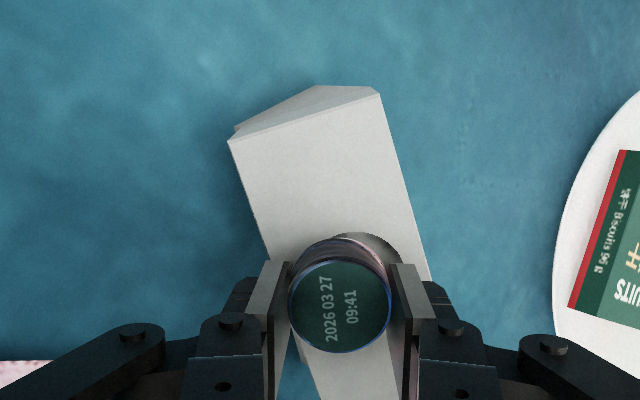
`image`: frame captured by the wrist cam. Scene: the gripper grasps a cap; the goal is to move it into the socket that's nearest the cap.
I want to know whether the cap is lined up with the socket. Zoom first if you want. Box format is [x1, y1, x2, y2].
[230, 180, 450, 400]
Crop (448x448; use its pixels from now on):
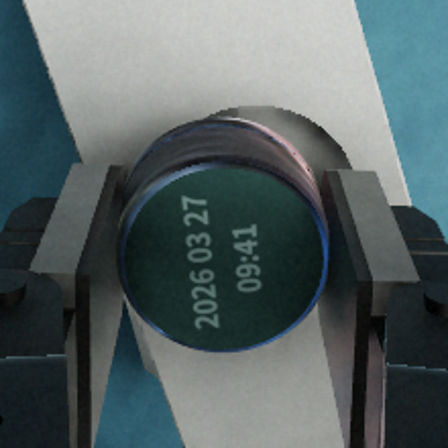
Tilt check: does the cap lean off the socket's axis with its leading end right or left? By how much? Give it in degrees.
0°
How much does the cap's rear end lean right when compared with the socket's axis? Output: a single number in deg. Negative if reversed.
0
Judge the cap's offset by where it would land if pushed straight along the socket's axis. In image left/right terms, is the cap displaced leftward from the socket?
Yes
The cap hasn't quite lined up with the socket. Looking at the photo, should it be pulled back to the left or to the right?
It should be pulled back to the right.
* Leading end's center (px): (220, 211)
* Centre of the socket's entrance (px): (254, 204)
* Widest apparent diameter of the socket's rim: 209 px
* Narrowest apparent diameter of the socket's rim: 192 px
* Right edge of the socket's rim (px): (358, 193)
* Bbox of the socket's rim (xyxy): [149, 105, 358, 299]
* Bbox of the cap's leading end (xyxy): [120, 116, 320, 301]
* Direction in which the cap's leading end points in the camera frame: [0.00, -0.27, 0.96]
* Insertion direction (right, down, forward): [0.00, -0.26, 0.97]
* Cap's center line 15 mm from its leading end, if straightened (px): (223, 258)
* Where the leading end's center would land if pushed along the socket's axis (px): (220, 207)
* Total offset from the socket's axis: 4.9 mm
